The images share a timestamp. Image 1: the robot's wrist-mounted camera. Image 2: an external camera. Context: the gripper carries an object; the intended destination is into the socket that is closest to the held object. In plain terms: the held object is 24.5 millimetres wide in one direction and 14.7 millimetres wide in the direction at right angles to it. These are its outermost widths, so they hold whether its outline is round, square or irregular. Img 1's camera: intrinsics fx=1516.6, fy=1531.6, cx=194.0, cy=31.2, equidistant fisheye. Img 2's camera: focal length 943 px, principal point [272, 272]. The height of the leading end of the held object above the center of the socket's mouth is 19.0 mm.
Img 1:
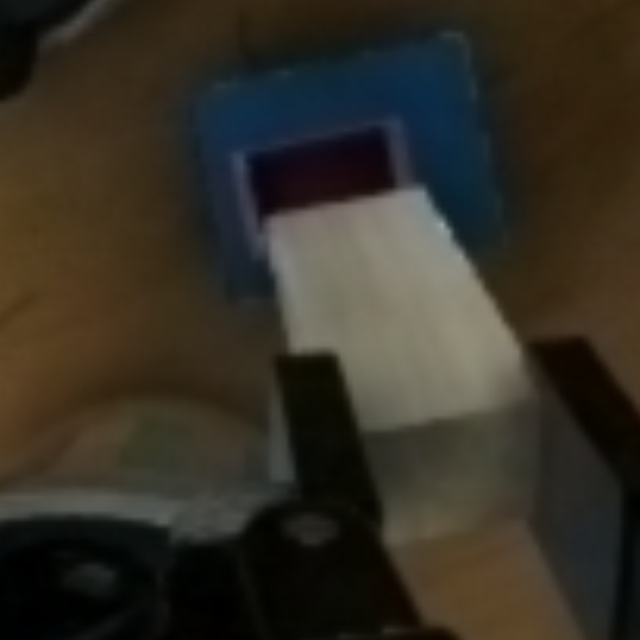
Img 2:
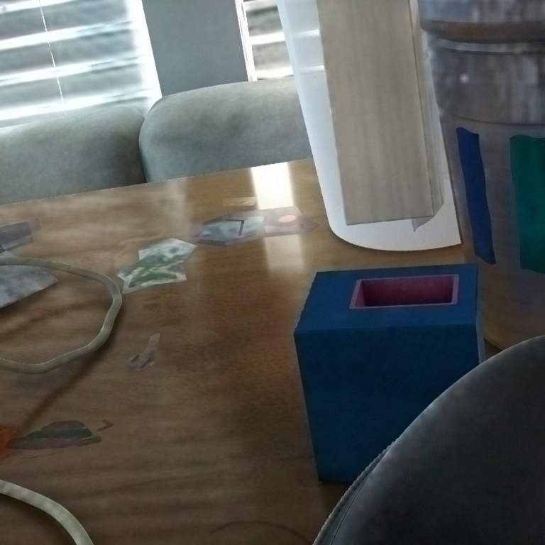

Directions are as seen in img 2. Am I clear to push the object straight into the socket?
Not yet. Tilt the object's rear end 14° closer to the camera, pivoting on its leading end. Turn it 3° counterclockwise, as seen from its rear end. Move the object 1 mm right and 8 mm closer to the camera. Then push it straight in.
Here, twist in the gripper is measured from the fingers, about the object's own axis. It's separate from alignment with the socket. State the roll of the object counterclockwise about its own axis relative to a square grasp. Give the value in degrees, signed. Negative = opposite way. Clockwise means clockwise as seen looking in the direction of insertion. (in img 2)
8
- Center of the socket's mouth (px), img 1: [326, 188]
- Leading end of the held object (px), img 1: [350, 245]
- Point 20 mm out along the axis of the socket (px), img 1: [330, 198]
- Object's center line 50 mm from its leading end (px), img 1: [406, 382]
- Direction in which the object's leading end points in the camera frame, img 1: [-0.04, -0.20, 0.98]
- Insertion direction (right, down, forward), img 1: [0.06, 0.02, 1.00]
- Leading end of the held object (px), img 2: [394, 217]
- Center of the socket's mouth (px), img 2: [404, 291]
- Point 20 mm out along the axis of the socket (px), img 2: [397, 224]
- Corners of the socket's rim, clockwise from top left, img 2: [361, 280], [454, 275], [451, 302], [354, 307]
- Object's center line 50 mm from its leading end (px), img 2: [370, 31]
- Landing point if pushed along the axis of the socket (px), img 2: [401, 278]
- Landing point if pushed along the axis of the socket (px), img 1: [345, 232]
